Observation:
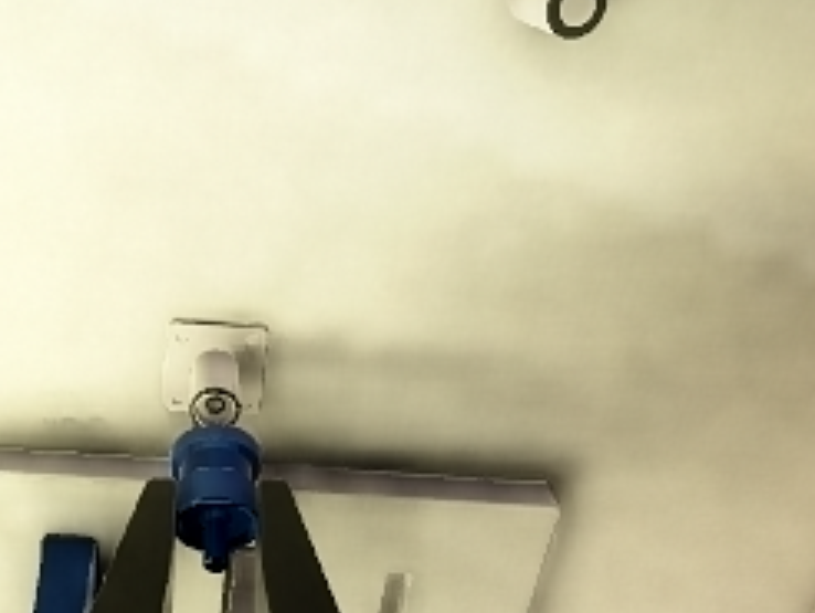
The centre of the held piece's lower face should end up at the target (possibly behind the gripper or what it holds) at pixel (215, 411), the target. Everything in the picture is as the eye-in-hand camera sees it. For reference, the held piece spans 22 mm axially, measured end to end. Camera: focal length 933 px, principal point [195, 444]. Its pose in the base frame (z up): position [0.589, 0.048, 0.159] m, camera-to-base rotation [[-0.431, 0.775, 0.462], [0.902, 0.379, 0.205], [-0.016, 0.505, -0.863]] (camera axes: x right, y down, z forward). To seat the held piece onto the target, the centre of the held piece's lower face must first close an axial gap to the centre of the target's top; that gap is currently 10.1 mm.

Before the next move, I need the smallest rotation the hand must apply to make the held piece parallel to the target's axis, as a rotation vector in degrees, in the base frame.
[7, -14, 0]
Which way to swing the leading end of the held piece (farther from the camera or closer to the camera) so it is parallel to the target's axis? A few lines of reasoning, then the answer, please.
Leading end at [215, 454]
20 mm back along its center line: [216, 556]
If it were straight, that would be at [216, 528]
The difference has a component of 31.6 px farther from the camera
At about 5.76 px/mm, that's 31.6 / 5.76 = 5.5 mm
Its rear end leans asin(5.5 / 20) = 16° that way, so its leading end points closer to the camera
Final answer: farther
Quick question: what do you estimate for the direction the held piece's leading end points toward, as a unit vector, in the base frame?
[-0.25, -0.12, -0.96]
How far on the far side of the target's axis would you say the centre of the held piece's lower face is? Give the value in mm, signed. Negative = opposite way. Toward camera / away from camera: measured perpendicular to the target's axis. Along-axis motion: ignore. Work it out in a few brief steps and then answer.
Leading end at [215, 454], target at [215, 411]
Gap along the axis ≈ 10.1 mm
Pushed straight on, it lands at [215, 422]
Its miss has a component of 11.8 px farther from the camera
Scale that way ≈ 5.29 px/mm
Offset = 11.8 / 5.29 = 2.2 mm
Final answer: 2.2
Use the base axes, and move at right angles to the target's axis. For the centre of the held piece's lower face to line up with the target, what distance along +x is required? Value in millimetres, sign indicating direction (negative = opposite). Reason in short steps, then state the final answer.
Move right ≈ 0.0 mm, along [-0.44, 0.90, 0.00]
Move farther from the camera ≈ -2.2 mm, along [0.90, 0.44, 0.00]
x: 0.0 × -0.44 + -2.2 × 0.9 = -2.0 mm
Final answer: -2.0
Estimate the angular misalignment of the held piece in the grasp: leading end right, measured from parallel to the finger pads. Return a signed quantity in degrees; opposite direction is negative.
-1
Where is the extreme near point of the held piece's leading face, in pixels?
[215, 421]
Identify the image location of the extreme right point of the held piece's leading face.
[261, 453]
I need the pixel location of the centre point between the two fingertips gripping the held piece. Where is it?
[208, 491]
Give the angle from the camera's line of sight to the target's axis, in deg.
28
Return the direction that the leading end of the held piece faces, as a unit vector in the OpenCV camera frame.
[0.01, -0.72, 0.69]
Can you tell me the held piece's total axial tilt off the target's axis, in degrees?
16
